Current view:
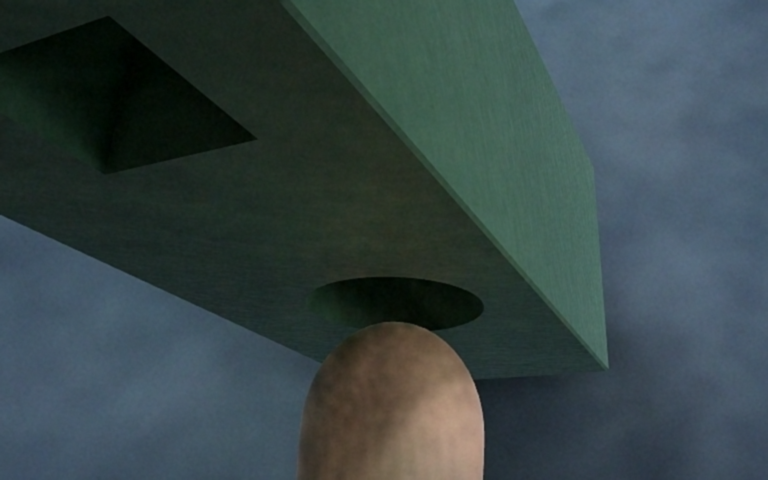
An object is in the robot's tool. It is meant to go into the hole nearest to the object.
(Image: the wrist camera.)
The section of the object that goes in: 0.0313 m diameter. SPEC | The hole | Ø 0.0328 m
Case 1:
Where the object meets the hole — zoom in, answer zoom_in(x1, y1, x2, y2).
zoom_in(280, 160, 600, 480)
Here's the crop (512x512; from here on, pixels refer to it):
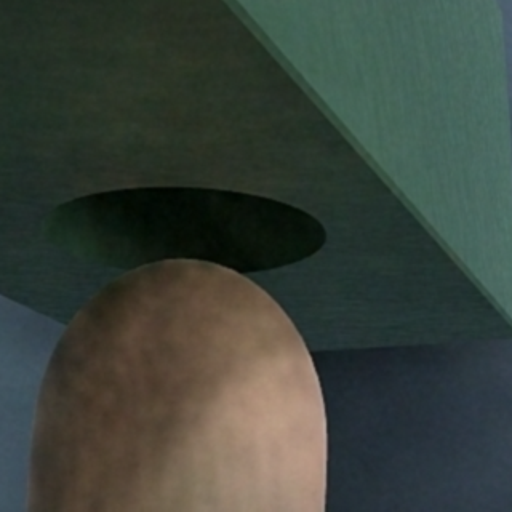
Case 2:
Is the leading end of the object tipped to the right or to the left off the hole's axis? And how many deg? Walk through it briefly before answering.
Leading end at (188, 261)
20 mm back along its center line: (178, 445)
If it were straight, that would be at (182, 444)
The difference has a component of 4.7 px to the left
At about 9.44 px/mm, that's 4.7 / 9.44 = 0.5 mm
Its rear end leans asin(0.5 / 20) = 1° that way, so its leading end points to the right
Answer: right, 1 degree
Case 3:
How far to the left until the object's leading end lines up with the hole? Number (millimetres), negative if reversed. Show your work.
Leading end at (188, 261), hole at (183, 235)
Gap along the axis ≈ 4.1 mm
Pushed straight in, it lands at (190, 226)
Its miss has a component of 6.5 px to the right
Scale that way ≈ 8.75 px/mm
Offset = 6.5 / 8.75 = 0.7 mm
Answer: 0.7
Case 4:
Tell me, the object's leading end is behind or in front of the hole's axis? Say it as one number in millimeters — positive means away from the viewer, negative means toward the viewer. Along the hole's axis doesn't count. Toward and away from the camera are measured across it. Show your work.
Leading end at (188, 261), hole at (183, 235)
Gap along the axis ≈ 4.1 mm
Pushed straight in, it lands at (190, 226)
Its miss has a component of 9.2 px toward the viewer
Scale that way ≈ 2.72 px/mm
Offset = 9.2 / 2.72 = 3.4 mm
Answer: -3.4
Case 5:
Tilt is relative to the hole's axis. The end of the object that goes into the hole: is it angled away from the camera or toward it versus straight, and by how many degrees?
Toward the camera, 4°
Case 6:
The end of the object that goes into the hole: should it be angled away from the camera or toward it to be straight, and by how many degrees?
Away from the camera, 4°
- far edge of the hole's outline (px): (182, 275)
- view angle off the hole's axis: 72 degrees
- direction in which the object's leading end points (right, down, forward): [0.06, -0.94, 0.33]
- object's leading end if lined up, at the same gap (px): (182, 270)
